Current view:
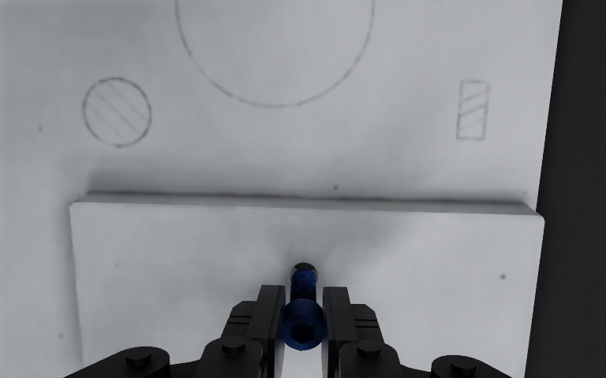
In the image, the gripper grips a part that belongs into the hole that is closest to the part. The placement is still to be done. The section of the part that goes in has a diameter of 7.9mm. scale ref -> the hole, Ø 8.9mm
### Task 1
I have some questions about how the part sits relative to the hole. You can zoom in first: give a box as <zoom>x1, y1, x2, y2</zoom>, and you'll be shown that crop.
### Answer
<zoom>230, 250, 330, 350</zoom>
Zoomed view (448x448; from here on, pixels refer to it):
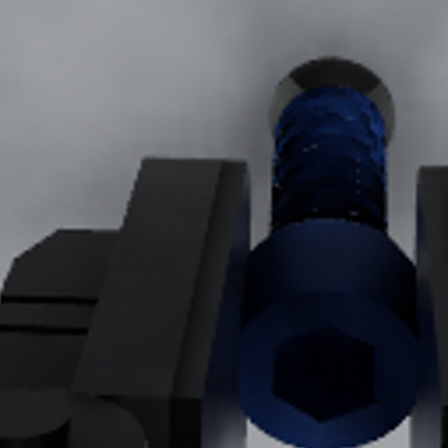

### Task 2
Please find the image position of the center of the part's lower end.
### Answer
(330, 128)

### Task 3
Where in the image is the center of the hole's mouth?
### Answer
(331, 117)

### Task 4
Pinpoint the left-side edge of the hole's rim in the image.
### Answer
(269, 112)

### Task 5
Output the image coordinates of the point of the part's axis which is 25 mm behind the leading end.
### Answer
(326, 345)

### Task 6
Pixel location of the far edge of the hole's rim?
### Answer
(327, 175)

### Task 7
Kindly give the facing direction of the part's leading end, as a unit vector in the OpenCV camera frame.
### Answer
[0.01, -0.39, 0.92]

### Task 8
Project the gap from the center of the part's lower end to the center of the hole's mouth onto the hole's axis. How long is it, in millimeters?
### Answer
1.9 mm

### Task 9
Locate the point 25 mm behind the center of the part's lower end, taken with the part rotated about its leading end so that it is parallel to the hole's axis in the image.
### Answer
(317, 289)

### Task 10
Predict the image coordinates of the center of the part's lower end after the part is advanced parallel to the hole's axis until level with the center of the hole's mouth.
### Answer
(331, 118)

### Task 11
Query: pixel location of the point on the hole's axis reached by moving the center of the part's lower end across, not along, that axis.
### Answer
(330, 128)

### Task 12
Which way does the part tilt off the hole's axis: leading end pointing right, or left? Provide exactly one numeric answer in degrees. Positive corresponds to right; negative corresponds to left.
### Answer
-2

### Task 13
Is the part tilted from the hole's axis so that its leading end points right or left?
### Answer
Left

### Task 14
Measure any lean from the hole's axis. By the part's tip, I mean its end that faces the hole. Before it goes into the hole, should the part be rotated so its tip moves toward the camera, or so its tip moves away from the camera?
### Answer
It should be rotated so its tip moves away from the camera.
